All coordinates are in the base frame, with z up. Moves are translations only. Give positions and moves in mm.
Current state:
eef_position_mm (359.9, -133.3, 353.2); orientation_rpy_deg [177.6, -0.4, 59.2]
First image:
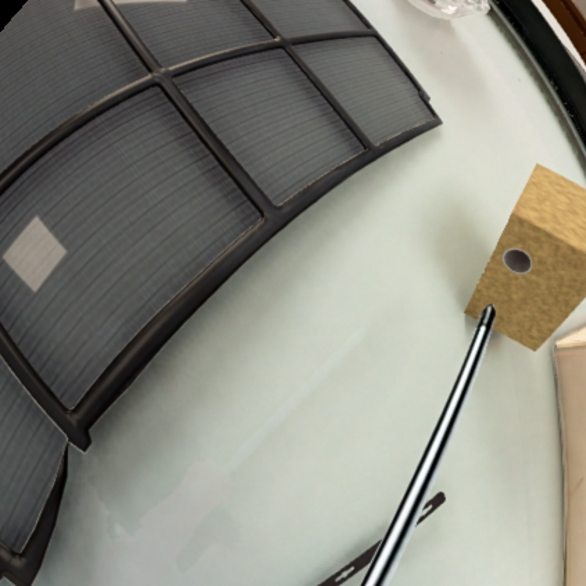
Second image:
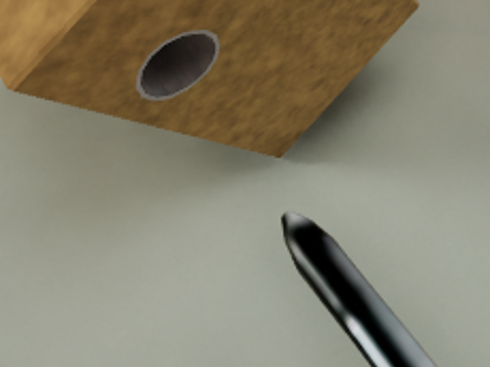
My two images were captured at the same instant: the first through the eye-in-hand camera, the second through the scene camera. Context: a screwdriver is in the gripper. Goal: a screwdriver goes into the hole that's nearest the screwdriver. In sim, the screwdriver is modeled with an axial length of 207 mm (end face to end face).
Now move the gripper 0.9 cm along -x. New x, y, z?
(350.9, -133.3, 353.2)
